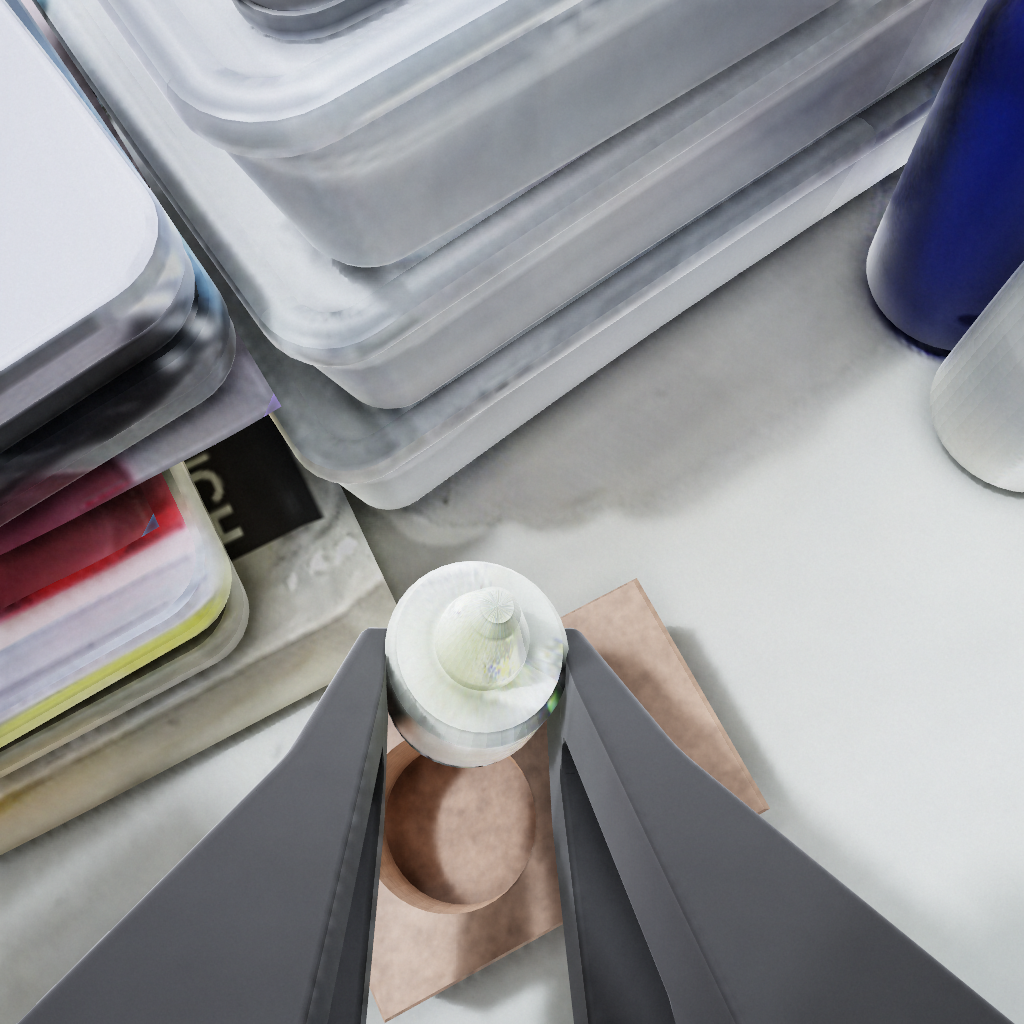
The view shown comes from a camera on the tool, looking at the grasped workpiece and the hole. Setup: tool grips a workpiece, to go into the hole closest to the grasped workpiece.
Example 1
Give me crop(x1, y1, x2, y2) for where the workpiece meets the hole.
crop(320, 464, 880, 1024)
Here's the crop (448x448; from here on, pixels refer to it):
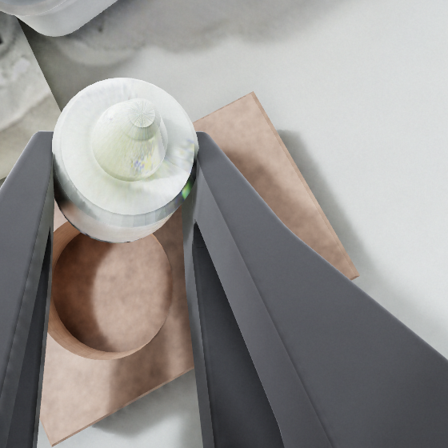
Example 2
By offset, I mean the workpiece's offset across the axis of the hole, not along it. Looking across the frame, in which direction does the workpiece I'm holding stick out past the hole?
To the right.
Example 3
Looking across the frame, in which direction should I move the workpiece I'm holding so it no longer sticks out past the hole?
To the left.
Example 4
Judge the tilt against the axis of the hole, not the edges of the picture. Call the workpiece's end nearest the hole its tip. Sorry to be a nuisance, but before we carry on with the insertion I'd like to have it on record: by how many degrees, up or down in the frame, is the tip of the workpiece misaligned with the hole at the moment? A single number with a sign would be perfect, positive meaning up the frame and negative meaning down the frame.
-4°
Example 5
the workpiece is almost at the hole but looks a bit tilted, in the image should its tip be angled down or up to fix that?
its tip should be angled up.
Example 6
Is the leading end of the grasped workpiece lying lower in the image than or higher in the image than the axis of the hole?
higher
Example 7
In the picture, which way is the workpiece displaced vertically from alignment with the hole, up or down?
Up
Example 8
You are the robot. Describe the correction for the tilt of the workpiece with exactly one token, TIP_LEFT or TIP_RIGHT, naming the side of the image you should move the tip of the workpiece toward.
TIP_RIGHT
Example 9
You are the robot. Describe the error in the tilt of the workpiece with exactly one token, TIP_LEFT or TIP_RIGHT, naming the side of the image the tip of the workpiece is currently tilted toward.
TIP_LEFT
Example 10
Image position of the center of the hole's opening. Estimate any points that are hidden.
x=101, y=284
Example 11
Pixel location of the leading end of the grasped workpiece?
x=115, y=177
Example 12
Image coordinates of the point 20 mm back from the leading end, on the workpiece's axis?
x=124, y=147
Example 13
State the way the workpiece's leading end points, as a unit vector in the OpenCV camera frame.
[-0.11, 0.38, 0.92]
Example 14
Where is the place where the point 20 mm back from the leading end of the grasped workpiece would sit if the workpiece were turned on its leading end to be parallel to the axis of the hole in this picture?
x=102, y=157
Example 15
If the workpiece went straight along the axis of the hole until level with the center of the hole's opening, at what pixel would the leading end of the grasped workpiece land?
x=126, y=195
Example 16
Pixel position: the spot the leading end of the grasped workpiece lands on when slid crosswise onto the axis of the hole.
x=85, y=280
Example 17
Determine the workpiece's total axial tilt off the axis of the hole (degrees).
10
